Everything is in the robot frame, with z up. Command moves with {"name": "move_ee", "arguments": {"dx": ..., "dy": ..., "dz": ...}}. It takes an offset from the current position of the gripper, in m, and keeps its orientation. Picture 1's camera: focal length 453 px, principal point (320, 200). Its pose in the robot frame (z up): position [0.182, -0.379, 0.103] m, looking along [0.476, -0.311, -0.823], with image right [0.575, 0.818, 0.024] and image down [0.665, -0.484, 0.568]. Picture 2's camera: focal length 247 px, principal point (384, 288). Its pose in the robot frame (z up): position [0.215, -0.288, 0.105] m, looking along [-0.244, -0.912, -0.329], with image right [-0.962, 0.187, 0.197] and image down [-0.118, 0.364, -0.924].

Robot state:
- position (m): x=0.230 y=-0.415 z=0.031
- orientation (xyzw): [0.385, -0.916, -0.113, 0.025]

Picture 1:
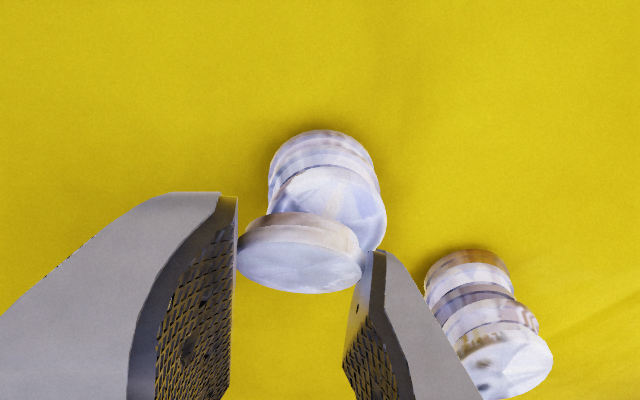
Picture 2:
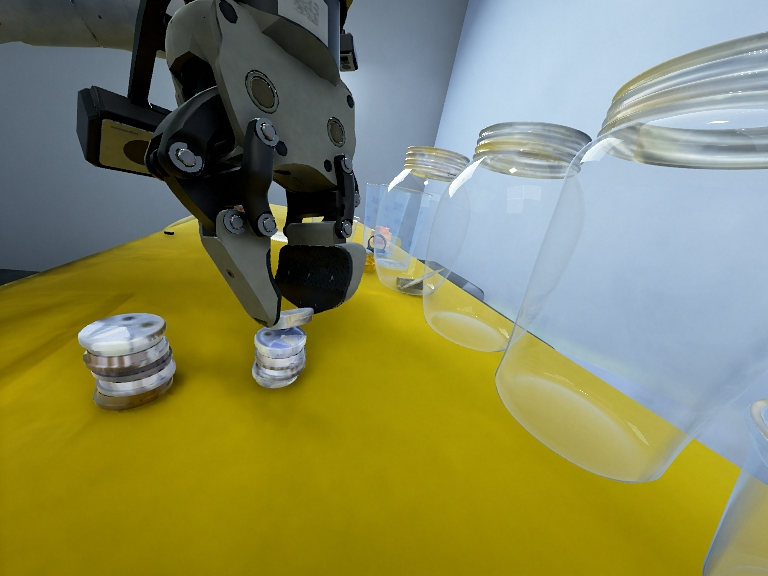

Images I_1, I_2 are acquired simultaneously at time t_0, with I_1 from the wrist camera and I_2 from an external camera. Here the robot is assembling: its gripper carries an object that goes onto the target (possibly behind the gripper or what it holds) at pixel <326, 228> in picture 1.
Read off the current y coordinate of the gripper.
-0.415
